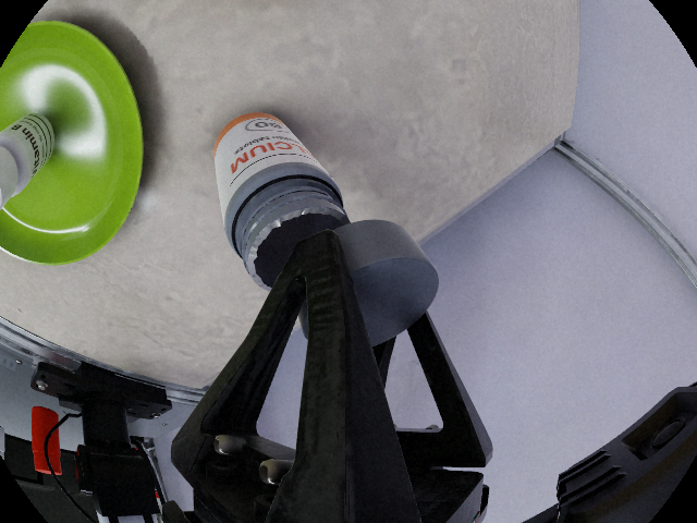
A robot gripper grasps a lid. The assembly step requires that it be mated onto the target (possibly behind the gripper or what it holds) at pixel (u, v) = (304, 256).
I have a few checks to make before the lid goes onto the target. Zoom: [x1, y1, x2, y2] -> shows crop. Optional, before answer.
[170, 80, 450, 360]
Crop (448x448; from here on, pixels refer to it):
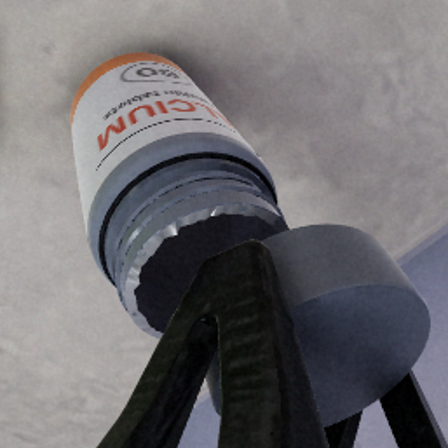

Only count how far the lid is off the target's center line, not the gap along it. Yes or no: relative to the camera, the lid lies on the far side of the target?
Yes

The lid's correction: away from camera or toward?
Toward the camera.

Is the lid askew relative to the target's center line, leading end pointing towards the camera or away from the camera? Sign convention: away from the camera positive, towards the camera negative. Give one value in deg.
6

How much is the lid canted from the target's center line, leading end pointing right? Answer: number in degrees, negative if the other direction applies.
5

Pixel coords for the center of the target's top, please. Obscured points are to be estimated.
(214, 282)

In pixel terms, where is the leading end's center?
(299, 313)

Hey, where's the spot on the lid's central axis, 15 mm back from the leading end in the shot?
(324, 363)

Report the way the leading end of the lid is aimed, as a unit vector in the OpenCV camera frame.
[-0.33, -0.66, 0.68]

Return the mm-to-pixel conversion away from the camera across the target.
3.0

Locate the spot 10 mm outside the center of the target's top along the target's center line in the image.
(230, 314)

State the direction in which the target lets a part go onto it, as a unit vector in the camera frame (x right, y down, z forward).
[-0.44, -0.67, 0.59]

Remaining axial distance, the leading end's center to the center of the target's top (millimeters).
10.4 mm

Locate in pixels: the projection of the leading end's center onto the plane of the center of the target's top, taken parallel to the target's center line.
(279, 283)

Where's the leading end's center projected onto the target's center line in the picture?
(231, 316)
